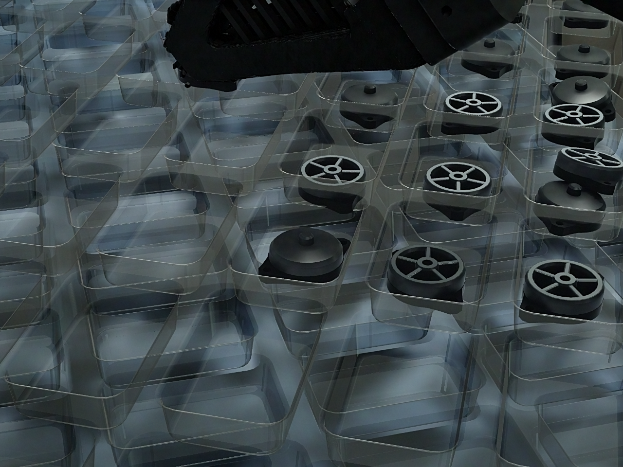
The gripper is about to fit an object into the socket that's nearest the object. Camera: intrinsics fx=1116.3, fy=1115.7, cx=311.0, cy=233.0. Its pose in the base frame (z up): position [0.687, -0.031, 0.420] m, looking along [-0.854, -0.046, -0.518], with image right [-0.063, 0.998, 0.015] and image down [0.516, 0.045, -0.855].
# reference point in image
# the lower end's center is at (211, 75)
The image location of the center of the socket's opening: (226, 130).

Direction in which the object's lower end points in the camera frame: [-0.01, 0.86, 0.51]
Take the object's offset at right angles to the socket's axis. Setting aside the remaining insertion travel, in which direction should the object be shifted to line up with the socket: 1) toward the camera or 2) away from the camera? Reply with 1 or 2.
1
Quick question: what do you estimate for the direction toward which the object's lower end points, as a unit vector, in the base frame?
[0.00, 0.01, -1.00]
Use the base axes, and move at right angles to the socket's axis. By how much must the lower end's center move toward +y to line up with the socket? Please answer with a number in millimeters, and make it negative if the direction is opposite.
5.4
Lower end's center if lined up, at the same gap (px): (225, 87)
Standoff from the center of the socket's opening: 13.3 mm
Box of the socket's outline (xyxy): [158, 96, 288, 168]
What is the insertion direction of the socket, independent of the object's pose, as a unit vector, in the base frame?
[0.00, 0.00, -1.00]
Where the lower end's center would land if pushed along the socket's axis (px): (212, 116)
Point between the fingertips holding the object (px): (193, 51)
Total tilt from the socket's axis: 0°
